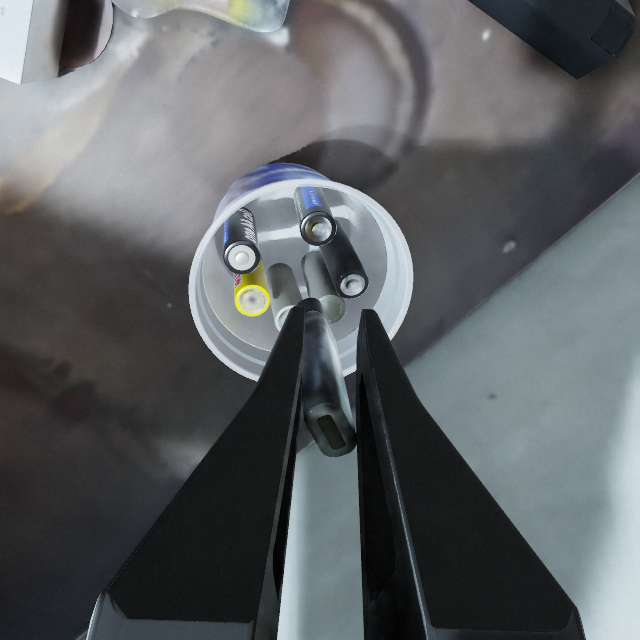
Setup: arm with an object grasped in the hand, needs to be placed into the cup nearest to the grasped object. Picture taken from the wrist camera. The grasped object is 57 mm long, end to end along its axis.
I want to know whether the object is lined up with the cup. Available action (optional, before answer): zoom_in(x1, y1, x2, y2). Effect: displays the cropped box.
zoom_in(100, 90, 460, 450)
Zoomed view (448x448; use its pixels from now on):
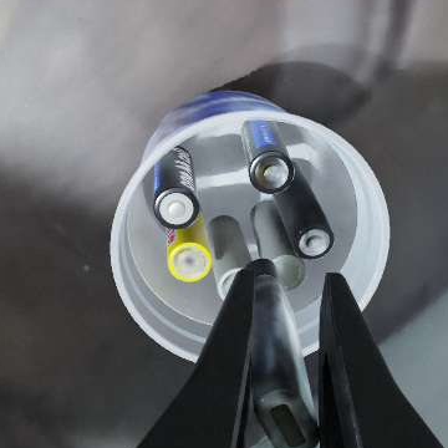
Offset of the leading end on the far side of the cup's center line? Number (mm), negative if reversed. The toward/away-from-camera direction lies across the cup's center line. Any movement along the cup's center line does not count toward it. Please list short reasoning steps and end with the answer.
Leading end at [266, 284], cup at [255, 253]
Gap along the axis ≈ 17.7 mm
Pushed straight in, it lands at [256, 256]
Its miss has a component of 3.2 px farther from the camera
Scale that way ≈ 3.09 px/mm
Offset = 3.2 / 3.09 = 1.0 mm
Final answer: 1.0
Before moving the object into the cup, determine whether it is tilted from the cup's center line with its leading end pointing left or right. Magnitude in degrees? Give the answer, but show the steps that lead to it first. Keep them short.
Leading end at [266, 284]
50 mm back along its center line: [284, 402]
If it were straight, that would be at [306, 397]
The difference has a component of 22.7 px left
At about 5.02 px/mm, that's 22.7 / 5.02 = 4.5 mm
Its tail end leans asin(4.5 / 50) = 5° that way, so its leading end points right
Final answer: right, 5°
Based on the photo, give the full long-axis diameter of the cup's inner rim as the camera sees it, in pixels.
266 px
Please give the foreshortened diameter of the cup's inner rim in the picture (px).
239 px
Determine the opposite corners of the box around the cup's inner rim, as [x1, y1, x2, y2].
[118, 120, 382, 364]
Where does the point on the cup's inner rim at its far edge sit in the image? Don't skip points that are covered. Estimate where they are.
[291, 355]
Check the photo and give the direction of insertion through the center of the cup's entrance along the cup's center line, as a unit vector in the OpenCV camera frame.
[-0.17, -0.46, 0.87]
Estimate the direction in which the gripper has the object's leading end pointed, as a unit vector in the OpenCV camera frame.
[-0.08, -0.48, 0.88]
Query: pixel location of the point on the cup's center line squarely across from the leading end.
[265, 280]
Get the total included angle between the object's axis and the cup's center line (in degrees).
5°
